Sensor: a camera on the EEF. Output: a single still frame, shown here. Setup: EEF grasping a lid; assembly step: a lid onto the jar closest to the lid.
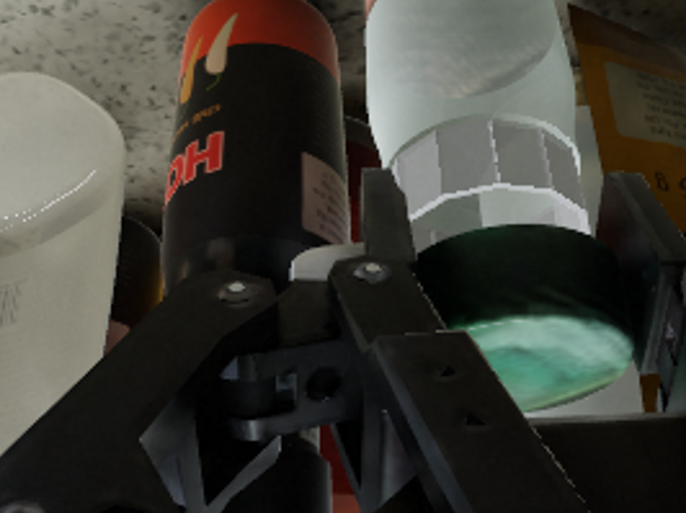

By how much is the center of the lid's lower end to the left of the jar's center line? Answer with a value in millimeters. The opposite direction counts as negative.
-2
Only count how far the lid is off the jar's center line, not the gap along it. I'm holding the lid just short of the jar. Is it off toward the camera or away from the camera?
It's off away from the camera.
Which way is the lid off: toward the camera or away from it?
Away from the camera, 6 mm.
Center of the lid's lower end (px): (507, 285)
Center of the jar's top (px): (491, 245)
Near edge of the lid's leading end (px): (499, 222)
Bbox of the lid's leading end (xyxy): [393, 220, 620, 338]
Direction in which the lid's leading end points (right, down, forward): [-0.03, -0.78, 0.62]
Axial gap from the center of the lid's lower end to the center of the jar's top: 5 mm
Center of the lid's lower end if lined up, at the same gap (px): (494, 268)
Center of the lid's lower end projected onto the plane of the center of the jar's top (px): (504, 262)
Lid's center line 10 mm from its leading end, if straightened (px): (514, 334)
